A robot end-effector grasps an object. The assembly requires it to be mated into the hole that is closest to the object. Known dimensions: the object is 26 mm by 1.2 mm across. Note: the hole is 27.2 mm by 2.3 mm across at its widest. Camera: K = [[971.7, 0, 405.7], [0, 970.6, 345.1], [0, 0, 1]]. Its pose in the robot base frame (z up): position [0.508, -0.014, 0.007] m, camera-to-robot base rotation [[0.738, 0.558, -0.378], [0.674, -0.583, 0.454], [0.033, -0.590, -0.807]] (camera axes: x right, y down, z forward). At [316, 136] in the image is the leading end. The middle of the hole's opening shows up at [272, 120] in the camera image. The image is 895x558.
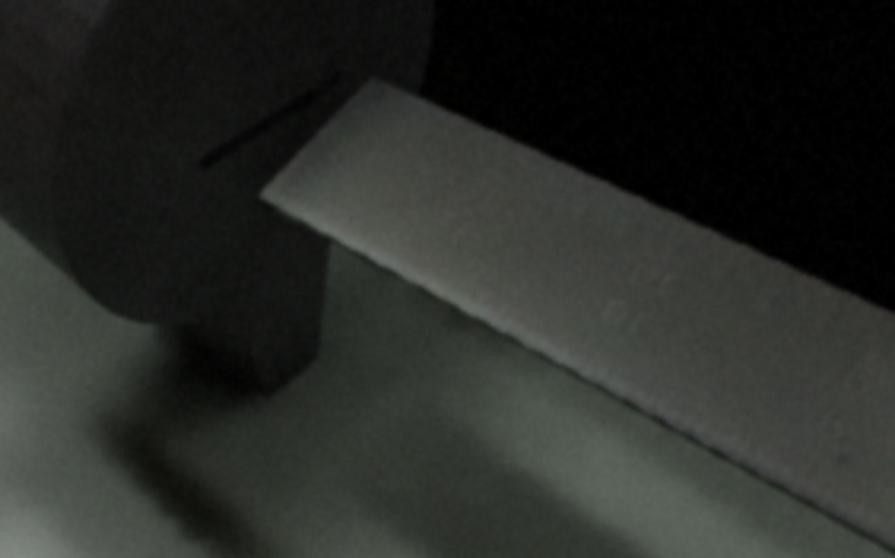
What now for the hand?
Swing the object's tail end 6° toward the bottom of the picture, pivoting on its leading end. Twist it 11° clockwise, as seen from its tail end. Shift the object 1.6 mm toward the bottom of the picture and 1.4 mm further from the camera. Then push it straight in.
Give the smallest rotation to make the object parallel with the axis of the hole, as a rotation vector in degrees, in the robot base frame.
[0, 4, -5]
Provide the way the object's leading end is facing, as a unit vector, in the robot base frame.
[-0.99, -0.08, -0.07]
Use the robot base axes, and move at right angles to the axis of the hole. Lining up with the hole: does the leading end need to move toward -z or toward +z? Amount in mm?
2.0 mm -z
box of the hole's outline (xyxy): [199, 72, 338, 171]
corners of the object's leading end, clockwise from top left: [371, 75], [373, 81], [257, 201], [255, 196]
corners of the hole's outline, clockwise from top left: [199, 159], [338, 72], [338, 84], [201, 171]
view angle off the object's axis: 56°
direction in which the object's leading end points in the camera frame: [-0.79, -0.46, 0.40]
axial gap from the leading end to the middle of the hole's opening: 8.7 mm
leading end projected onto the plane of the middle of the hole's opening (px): [273, 107]
